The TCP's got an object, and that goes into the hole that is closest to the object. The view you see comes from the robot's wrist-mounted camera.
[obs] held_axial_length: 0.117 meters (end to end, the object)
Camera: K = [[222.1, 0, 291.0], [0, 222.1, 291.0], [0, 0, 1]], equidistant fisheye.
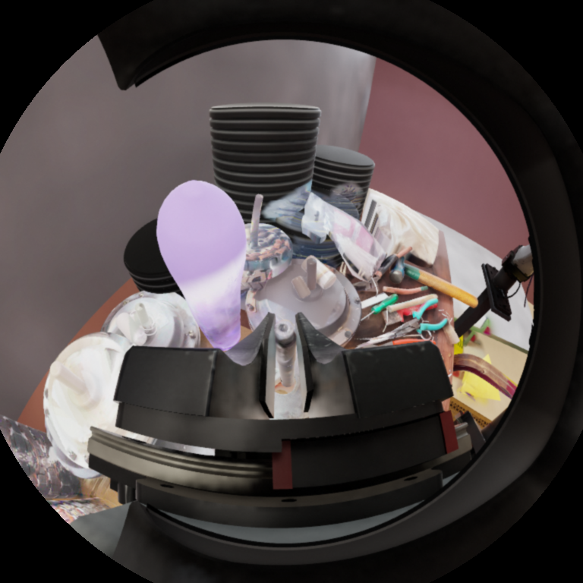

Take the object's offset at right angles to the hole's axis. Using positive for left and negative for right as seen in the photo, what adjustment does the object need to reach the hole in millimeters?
+4.6 mm
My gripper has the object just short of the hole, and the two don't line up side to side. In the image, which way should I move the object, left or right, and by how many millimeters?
Left, 4.6 mm
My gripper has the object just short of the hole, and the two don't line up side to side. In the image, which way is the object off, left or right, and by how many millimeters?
Right, 4.6 mm
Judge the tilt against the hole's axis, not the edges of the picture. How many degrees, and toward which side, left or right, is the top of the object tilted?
4 degrees, left
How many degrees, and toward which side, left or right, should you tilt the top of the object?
4 degrees, right
